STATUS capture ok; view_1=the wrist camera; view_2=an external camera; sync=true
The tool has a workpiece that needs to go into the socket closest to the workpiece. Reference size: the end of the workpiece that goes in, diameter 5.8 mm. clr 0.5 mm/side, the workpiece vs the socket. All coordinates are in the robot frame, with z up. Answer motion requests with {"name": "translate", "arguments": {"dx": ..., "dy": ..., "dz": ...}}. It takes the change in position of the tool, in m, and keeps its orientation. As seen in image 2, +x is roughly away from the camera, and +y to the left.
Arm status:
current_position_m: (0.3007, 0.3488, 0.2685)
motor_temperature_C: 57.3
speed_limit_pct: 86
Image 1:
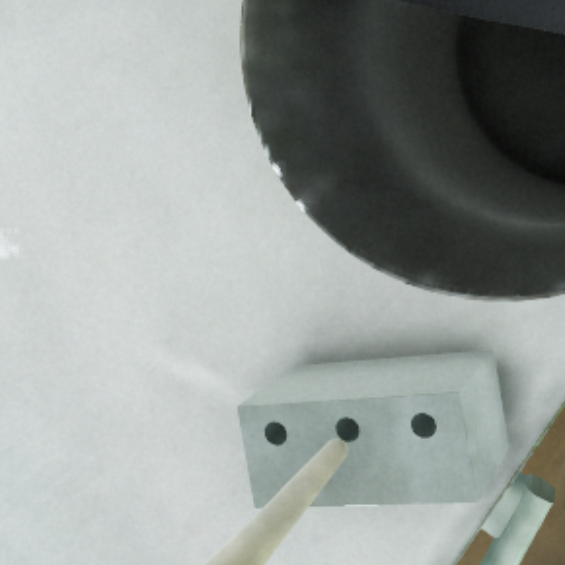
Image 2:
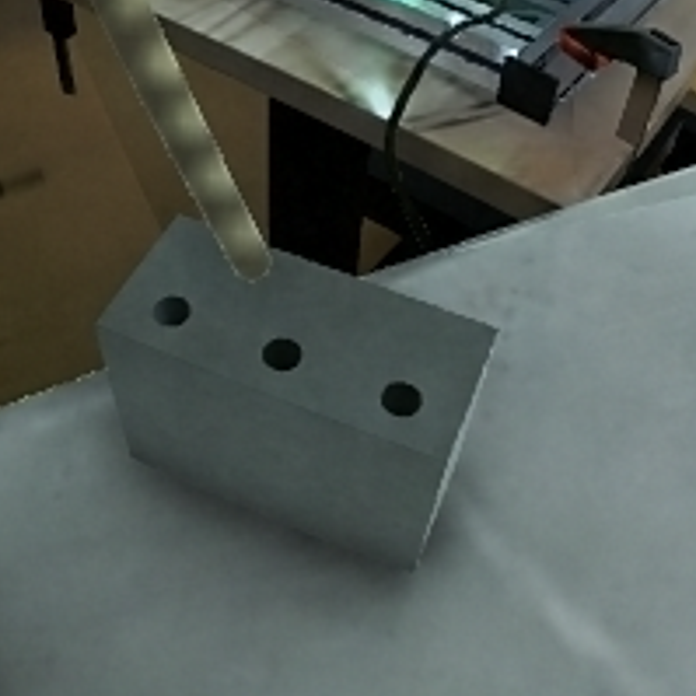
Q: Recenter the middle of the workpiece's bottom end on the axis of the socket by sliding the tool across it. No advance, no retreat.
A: {"name": "translate", "arguments": {"dx": -0.0005, "dy": -0.0042, "dz": 0.0000}}
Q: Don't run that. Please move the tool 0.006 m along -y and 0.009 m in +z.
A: {"name": "translate", "arguments": {"dx": 0.0000, "dy": -0.0060, "dz": 0.0090}}
